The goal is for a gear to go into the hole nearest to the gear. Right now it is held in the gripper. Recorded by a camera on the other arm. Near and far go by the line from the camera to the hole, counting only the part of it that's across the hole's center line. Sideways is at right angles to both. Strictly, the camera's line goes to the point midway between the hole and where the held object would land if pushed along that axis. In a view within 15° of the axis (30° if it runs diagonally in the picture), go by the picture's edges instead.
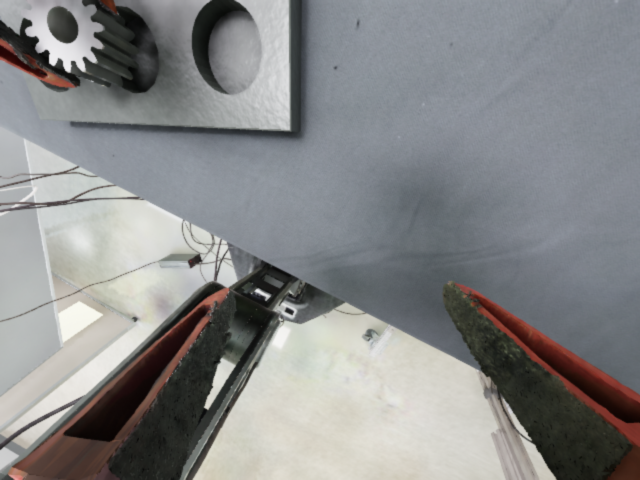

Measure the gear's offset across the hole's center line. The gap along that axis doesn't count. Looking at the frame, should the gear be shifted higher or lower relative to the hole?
Higher

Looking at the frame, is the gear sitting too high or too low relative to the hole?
Too low

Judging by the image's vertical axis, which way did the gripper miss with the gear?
Down

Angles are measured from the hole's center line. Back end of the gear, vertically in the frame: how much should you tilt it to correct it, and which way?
10°, down

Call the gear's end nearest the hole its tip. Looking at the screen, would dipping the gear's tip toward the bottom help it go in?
No

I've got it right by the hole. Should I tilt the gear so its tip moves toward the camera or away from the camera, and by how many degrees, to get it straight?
Tip toward the camera, 10°

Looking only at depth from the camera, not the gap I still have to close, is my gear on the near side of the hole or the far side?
It's on the far side.

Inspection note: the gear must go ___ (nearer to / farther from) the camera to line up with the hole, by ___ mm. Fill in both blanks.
Nearer to, 8.8 mm
